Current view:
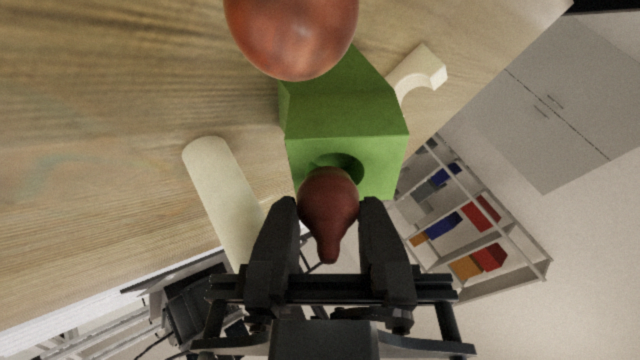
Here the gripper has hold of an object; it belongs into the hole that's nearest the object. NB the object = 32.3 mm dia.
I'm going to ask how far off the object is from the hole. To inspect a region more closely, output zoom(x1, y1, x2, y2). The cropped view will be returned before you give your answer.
zoom(270, 130, 460, 320)
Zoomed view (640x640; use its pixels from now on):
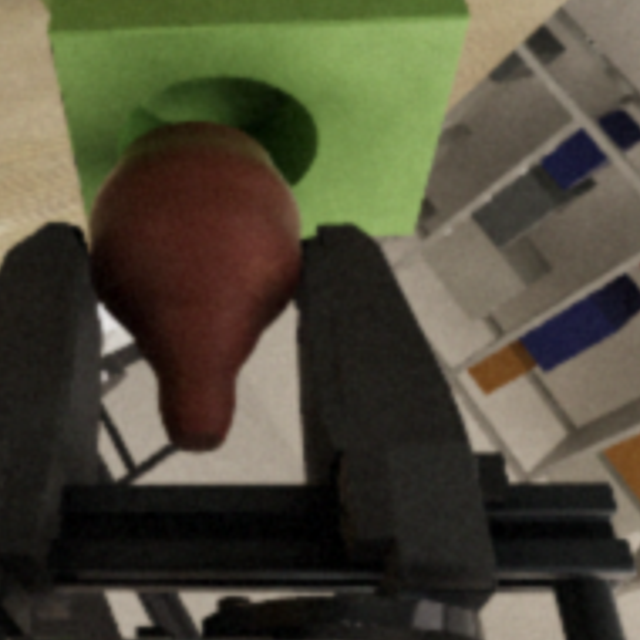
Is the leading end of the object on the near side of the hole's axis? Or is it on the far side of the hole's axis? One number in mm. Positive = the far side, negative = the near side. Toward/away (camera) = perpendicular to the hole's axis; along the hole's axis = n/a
0.3
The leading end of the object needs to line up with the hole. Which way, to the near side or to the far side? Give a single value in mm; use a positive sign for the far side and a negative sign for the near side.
-0.3
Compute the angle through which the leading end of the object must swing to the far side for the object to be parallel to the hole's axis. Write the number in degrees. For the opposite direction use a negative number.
-1
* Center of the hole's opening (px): [217, 149]
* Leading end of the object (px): [193, 176]
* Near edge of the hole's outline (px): [216, 76]
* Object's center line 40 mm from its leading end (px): [196, 407]
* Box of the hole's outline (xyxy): [117, 75, 318, 211]
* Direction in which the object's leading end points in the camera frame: [0.01, -0.75, 0.66]
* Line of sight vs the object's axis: 49 degrees
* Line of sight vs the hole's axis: 48 degrees
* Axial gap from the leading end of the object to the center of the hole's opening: 5.4 mm
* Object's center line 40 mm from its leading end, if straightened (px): [199, 409]
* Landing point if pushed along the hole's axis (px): [193, 151]
